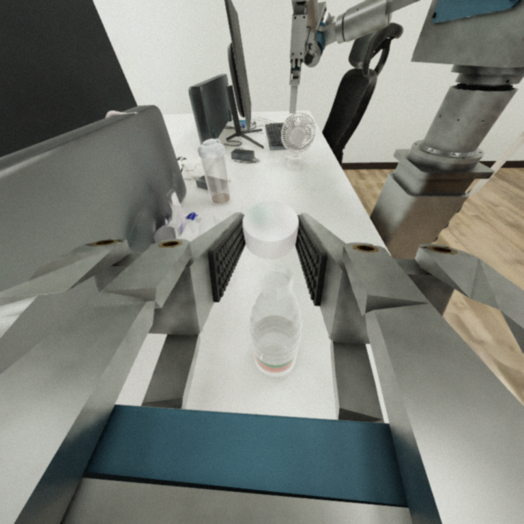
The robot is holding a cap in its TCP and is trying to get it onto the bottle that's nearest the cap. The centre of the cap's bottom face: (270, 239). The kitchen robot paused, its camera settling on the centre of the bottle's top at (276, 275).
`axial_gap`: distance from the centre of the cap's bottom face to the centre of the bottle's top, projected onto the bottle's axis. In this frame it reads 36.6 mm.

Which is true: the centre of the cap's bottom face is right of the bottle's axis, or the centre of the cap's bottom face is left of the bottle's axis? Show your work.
Leading end at (270, 239), bottle at (276, 275)
Gap along the axis ≈ 36.6 mm
Pushed straight on, it lands at (270, 275)
Its miss has a component of 5.8 px left
Scale that way ≈ 1.26 px/mm
Offset = 5.8 / 1.26 = 4.6 mm
Answer: left
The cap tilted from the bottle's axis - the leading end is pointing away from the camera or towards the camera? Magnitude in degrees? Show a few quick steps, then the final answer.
Leading end at (270, 239)
10 mm back along its center line: (270, 229)
If it were straight, that would be at (270, 227)
The difference has a component of 1.8 px towards the camera
At about 0.99 px/mm, that's 1.8 / 0.99 = 1.8 mm
Its back end leans asin(1.8 / 10) = 10° that way, so its leading end points away from the camera
Answer: 10° away
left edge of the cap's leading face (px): (245, 239)
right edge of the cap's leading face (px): (295, 240)
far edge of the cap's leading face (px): (270, 221)
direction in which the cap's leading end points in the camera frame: [0.03, 0.54, 0.84]
